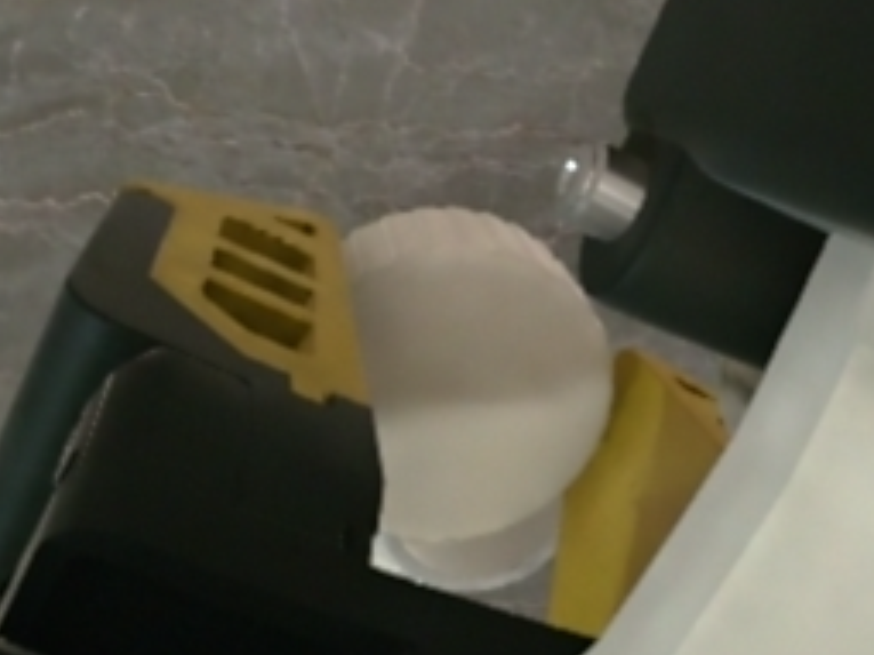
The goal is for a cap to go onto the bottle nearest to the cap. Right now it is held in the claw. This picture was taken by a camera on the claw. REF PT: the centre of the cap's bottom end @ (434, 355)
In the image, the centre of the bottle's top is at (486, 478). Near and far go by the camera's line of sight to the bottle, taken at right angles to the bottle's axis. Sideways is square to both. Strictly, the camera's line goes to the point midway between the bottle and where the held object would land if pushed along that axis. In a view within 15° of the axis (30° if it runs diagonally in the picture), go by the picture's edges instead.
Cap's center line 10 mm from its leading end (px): (446, 386)
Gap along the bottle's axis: 8.6 mm
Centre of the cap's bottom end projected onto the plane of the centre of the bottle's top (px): (410, 346)
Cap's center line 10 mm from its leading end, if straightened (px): (465, 366)
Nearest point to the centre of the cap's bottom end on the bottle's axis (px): (513, 492)
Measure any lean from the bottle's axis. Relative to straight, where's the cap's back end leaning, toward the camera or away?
It's leaning toward the camera.
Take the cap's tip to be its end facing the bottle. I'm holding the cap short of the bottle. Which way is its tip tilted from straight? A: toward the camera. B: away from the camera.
B
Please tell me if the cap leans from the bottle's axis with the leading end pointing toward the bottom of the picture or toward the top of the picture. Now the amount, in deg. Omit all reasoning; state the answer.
20 deg up
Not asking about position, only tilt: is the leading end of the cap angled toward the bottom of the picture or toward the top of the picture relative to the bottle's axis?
Up
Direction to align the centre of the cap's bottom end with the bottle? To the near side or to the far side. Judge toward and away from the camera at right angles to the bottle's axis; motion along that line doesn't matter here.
Far side
